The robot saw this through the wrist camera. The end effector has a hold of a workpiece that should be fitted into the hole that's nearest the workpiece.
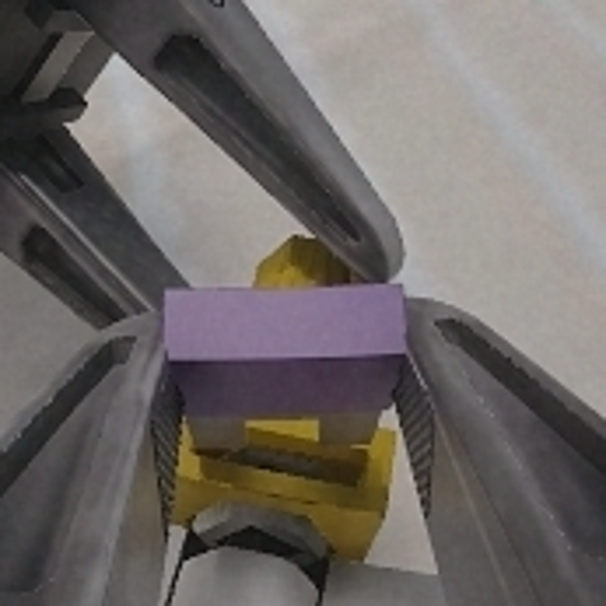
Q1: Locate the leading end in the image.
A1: [282, 441]
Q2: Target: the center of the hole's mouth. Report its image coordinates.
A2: [280, 453]
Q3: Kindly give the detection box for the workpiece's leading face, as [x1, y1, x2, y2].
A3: [200, 429, 364, 451]
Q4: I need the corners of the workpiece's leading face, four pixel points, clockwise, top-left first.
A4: [200, 432], [363, 429], [364, 447], [200, 451]
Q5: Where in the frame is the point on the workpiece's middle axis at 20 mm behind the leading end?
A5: [283, 396]
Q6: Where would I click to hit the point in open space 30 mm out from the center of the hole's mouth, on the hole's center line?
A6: [310, 324]
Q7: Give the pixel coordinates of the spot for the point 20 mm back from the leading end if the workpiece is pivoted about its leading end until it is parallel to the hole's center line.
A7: [301, 358]
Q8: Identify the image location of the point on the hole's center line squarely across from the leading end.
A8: [283, 441]
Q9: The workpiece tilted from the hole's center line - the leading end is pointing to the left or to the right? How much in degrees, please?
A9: 3° right
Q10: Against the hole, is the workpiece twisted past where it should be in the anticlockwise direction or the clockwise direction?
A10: anticlockwise
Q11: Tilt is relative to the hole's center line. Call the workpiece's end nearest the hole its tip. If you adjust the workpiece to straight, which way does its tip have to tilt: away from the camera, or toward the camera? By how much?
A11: Toward the camera, 16 degrees
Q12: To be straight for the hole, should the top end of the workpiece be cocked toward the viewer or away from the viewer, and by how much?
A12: Away from the viewer, 16°
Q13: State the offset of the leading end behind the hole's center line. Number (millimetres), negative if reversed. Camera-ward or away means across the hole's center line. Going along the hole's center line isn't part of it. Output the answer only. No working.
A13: 0.1
